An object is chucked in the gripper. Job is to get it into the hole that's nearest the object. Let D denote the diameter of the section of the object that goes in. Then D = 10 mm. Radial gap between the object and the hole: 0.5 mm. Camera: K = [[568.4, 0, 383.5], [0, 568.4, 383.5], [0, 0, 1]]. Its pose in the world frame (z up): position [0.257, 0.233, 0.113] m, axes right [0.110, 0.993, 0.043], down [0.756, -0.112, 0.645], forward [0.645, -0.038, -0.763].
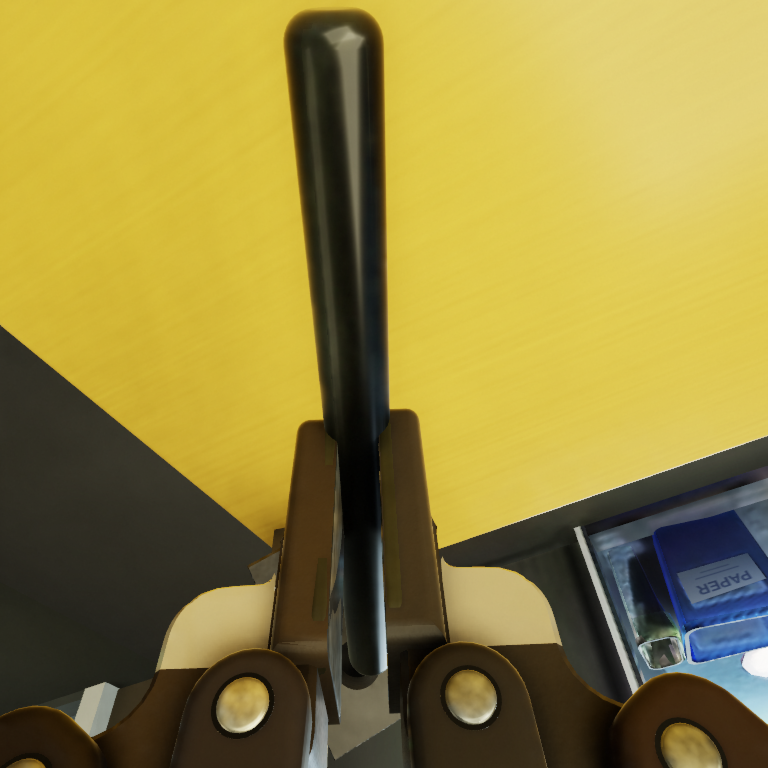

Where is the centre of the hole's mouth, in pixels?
x=357, y=664
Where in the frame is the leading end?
x=371, y=658
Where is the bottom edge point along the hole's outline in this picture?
x=357, y=689
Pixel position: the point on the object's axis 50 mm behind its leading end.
x=362, y=512
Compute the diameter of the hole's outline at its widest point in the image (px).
51 px
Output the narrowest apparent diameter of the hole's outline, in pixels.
46 px
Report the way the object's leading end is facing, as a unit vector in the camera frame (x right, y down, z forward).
[0.02, 0.80, 0.60]
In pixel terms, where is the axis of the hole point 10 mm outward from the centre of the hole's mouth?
x=357, y=670
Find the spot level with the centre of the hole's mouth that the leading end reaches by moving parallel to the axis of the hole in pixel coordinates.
x=370, y=655
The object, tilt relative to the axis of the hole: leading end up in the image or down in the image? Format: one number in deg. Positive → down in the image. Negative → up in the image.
35
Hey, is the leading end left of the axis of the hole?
No
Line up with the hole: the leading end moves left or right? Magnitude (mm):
Left, 3 mm
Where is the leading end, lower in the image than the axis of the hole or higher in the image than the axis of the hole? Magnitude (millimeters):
Higher, 2 mm
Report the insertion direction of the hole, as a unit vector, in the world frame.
[0.85, -0.11, -0.52]
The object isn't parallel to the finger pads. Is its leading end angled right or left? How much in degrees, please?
0°
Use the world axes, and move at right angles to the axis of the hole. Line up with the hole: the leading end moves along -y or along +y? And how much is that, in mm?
-y, 3 mm
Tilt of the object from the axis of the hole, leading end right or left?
Right
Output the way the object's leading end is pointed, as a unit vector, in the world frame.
[0.99, -0.10, 0.06]
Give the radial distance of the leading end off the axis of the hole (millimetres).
4 mm
